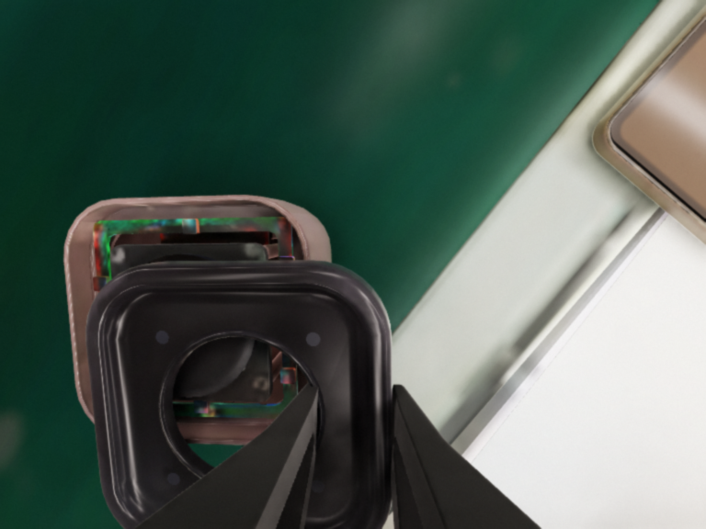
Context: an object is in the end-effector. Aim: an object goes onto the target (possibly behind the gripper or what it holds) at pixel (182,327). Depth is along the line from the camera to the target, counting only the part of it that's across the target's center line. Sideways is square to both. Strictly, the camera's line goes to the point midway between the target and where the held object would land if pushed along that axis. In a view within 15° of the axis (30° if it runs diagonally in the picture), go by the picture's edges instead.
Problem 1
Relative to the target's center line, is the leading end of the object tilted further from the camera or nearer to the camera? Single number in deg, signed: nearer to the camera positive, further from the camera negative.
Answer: 1

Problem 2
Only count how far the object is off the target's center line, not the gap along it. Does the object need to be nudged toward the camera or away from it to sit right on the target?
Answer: Away from it
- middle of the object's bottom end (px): [246, 404]
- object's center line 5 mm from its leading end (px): [239, 412]
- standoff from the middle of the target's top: 3.7 mm
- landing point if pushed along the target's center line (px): [250, 398]
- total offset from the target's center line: 31.4 mm
